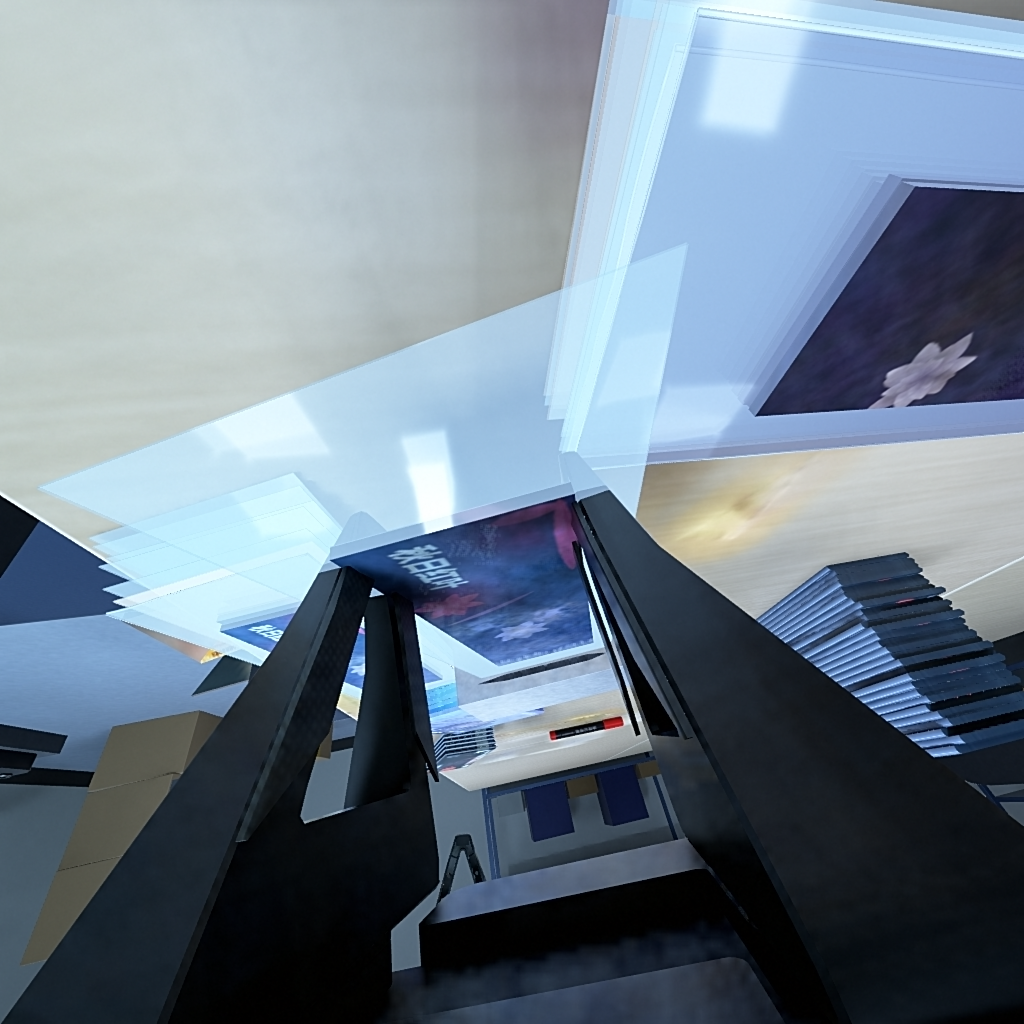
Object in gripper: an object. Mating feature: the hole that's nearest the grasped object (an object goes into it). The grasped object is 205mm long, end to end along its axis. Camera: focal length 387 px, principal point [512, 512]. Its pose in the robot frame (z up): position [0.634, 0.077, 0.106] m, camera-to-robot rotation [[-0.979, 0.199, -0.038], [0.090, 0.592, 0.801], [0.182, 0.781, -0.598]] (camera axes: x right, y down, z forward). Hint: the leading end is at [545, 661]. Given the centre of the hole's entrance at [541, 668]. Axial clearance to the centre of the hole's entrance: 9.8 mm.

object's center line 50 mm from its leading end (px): [532, 644]
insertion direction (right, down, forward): [0.18, 0.57, 0.80]
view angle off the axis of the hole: 15°
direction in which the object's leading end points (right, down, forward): [0.19, 0.49, 0.85]
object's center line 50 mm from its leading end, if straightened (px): [533, 633]
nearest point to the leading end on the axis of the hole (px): [539, 664]
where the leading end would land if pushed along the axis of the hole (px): [547, 666]
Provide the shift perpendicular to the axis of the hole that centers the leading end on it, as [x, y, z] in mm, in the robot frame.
[3.4, 0.3, 0.5]
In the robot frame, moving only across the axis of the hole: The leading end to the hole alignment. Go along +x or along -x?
+x
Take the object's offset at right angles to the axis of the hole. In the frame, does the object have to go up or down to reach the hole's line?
It has to go down in the frame.
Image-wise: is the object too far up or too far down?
Too far up
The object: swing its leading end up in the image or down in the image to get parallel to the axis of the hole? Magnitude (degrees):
down, 6°
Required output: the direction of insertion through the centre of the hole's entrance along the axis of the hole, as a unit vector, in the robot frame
[-0.09, 1.00, 0.00]
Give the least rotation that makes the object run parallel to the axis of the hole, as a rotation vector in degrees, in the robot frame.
[6, 1, -2]
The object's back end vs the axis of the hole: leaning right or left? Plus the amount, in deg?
left, 1°
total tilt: 6°
